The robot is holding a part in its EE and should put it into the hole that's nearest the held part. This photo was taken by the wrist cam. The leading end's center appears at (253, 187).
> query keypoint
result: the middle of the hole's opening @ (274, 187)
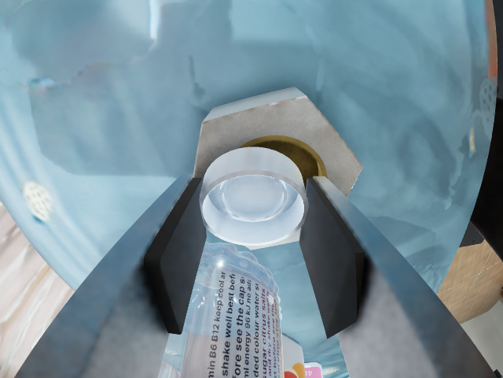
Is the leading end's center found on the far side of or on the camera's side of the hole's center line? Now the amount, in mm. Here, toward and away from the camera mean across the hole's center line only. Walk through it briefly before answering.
Leading end at (253, 187), hole at (274, 187)
Gap along the axis ≈ 5.2 mm
Pushed straight in, it lands at (253, 180)
Its miss has a component of 8.2 px towards the camera
Scale that way ≈ 2.37 px/mm
Offset = 8.2 / 2.37 = 3.5 mm
Answer: Camera's side, 3.5 mm
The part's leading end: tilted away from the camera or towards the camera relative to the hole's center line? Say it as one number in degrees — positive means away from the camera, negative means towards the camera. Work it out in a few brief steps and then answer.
If it were straight, the part would be seen about 31° from end-on
It's seen about 42° from end-on
Its rear end leans 42 - 31 = 11° away from the camera, so its leading end points towards the camera
Answer: -11
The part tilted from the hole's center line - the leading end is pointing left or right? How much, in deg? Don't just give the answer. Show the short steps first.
Leading end at (253, 187)
10 mm back along its center line: (253, 209)
If it were straight, that would be at (252, 205)
The difference has a component of 0.2 px right
At about 3.23 px/mm, that's 0.2 / 3.23 = 0.1 mm
Its rear end leans asin(0.1 / 10) = 1° that way, so its leading end points left
Answer: Left, 1°
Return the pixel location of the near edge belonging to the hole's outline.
(272, 140)
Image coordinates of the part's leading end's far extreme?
(256, 220)
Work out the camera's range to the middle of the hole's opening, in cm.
8.7 cm
